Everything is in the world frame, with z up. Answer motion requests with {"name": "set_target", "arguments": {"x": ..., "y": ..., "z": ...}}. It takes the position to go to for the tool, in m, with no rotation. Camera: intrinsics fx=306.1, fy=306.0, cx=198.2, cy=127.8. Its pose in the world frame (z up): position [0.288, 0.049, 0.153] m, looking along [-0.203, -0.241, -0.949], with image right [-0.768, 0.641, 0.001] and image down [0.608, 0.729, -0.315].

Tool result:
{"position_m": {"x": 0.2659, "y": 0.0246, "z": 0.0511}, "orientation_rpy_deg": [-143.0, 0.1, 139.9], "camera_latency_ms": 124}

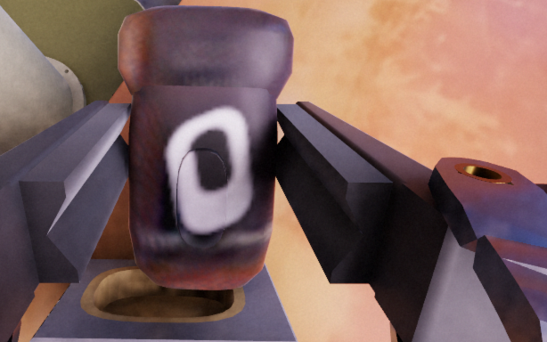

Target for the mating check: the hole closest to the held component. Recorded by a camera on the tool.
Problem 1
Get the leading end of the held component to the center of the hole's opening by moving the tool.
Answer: {"name": "set_target", "arguments": {"x": 0.2762, "y": 0.0196, "z": 0.0570}}

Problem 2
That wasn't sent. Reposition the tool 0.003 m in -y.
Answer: {"name": "set_target", "arguments": {"x": 0.2659, "y": 0.0216, "z": 0.0511}}
